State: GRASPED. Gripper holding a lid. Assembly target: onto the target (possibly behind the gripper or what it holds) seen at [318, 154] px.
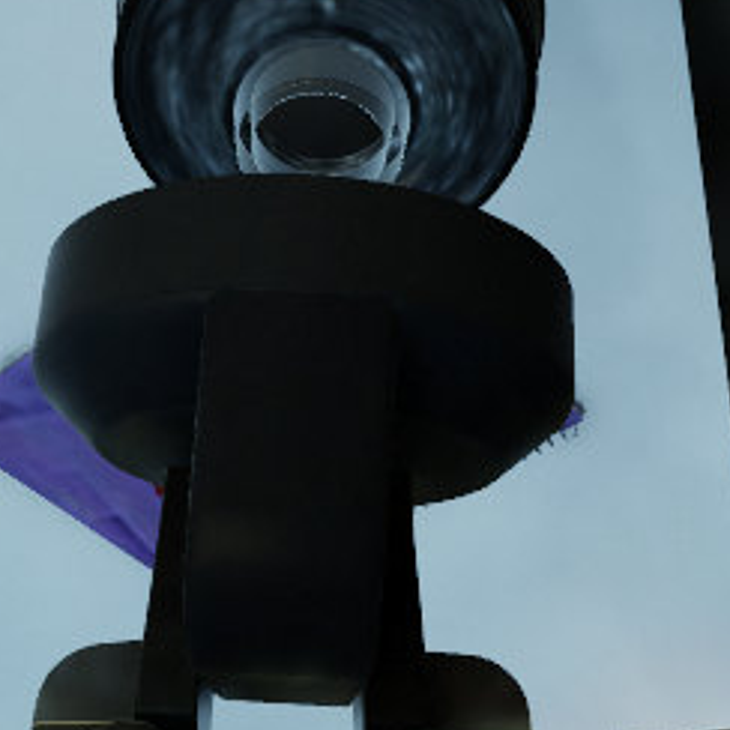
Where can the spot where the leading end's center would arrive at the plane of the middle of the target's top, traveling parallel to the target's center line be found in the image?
(320, 172)

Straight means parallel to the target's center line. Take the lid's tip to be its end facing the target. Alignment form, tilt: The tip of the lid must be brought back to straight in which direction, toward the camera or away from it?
The tip must be brought back 25.7° away from the camera.

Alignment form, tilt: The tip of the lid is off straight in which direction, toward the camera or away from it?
The tip is off straight by 25.7° toward the camera.

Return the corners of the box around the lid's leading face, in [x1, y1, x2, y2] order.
[47, 170, 572, 389]

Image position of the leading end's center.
(310, 303)

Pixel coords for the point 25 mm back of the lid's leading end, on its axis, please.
(298, 469)

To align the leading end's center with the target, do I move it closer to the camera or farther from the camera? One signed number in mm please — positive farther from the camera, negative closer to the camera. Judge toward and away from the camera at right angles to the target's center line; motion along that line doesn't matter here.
-3.7

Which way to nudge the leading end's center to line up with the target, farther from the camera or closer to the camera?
closer

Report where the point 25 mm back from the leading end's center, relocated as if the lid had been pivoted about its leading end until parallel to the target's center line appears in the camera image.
(299, 429)
